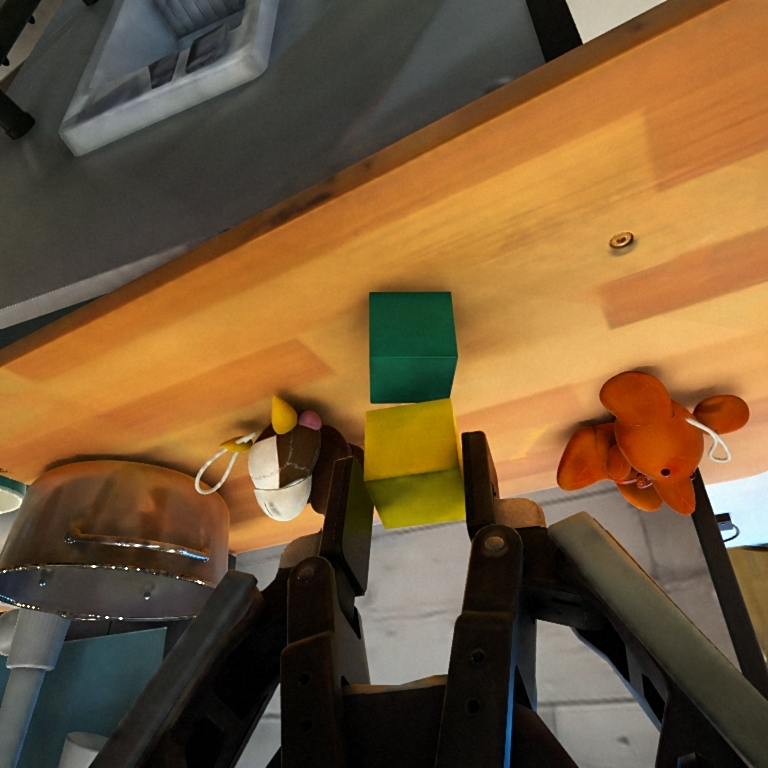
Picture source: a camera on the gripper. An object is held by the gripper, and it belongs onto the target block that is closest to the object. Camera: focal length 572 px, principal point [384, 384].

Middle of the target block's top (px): [411, 382]
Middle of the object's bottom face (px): [415, 431]
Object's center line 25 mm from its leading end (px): [418, 491]
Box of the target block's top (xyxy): [368, 357, 459, 404]
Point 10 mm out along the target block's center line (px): [413, 407]
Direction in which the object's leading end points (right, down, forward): [-0.01, -0.71, 0.71]
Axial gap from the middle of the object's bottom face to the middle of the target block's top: 13.1 mm
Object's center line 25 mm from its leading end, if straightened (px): [418, 498]
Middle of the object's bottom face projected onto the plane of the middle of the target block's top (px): [413, 399]
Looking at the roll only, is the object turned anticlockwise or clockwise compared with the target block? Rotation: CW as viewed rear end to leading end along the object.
Anticlockwise
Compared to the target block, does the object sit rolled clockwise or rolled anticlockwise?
Anticlockwise
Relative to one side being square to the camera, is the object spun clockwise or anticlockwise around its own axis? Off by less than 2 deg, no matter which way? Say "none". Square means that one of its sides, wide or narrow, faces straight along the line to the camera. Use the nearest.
Anticlockwise
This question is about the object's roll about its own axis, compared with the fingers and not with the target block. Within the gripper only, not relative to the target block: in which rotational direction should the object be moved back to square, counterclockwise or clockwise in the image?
Counterclockwise
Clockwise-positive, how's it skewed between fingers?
+5°
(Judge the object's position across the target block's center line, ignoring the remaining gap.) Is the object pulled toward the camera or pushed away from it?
pushed
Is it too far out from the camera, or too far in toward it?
Too far out from the camera, 11.4 mm.
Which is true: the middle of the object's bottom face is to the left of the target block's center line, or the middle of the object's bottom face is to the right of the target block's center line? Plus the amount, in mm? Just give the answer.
Right, 0.4 mm
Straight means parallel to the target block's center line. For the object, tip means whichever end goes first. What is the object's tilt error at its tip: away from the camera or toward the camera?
The tip is off by 12° away from the camera.
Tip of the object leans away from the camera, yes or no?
Yes
